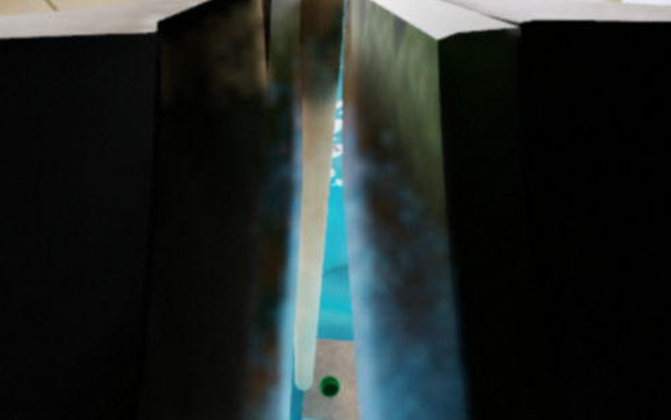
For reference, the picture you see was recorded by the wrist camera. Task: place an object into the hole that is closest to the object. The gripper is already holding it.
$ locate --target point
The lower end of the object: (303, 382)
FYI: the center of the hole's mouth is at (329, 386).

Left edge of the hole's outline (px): (320, 386)
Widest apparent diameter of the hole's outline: 20 px
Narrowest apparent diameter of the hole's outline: 19 px
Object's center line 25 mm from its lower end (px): (304, 364)
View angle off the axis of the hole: 10 degrees
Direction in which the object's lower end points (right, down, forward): [-0.04, 0.52, 0.85]
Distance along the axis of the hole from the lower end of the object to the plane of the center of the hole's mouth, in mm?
Hard to tell from nearly end-on: about 14 to 40 mm. A look from the side would settle it.
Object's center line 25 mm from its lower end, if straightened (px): (298, 366)
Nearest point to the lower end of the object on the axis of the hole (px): (326, 370)
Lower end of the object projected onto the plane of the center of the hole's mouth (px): (309, 397)
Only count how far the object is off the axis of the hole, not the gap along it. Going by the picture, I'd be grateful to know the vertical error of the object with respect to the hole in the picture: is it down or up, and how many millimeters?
Down, 3.7 mm
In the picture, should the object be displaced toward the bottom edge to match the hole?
No
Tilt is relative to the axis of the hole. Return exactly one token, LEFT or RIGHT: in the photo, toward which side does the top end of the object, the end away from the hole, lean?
RIGHT
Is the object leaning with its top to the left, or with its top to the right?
Top to the right
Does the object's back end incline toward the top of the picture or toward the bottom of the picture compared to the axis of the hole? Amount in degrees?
1 degree up
